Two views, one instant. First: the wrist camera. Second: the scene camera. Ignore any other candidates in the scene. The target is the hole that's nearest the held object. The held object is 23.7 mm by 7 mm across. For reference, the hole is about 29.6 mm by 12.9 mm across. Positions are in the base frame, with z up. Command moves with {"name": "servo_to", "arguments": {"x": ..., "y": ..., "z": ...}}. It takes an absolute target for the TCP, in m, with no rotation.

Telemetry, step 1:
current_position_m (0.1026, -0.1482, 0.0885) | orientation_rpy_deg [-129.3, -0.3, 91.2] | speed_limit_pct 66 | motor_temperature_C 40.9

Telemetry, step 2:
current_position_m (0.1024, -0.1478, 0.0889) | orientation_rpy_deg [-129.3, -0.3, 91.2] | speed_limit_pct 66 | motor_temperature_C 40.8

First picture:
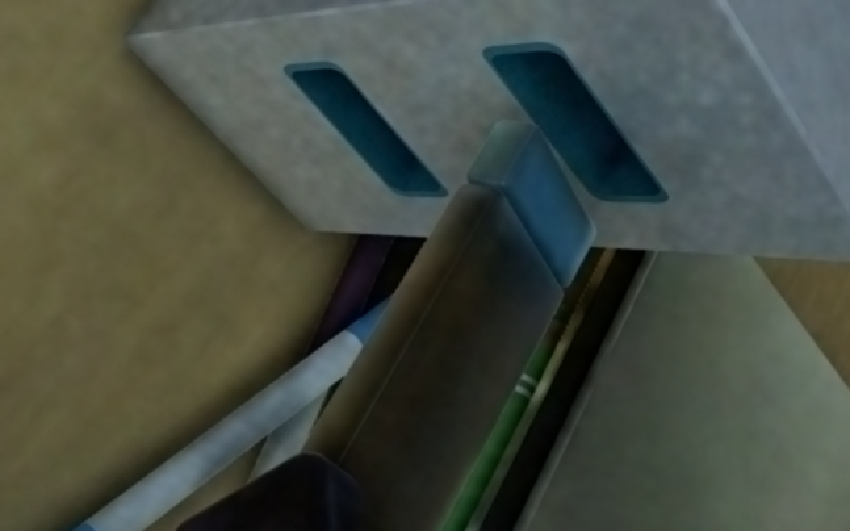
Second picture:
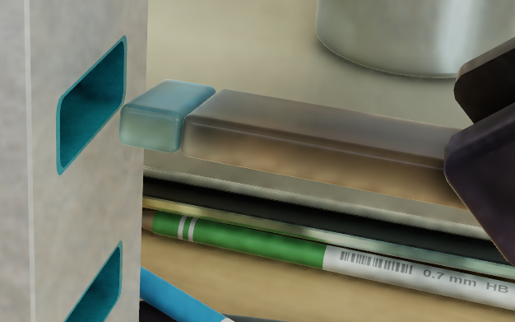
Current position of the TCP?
(0.1024, -0.1478, 0.0889)

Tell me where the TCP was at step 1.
(0.1026, -0.1482, 0.0885)

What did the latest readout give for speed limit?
66%
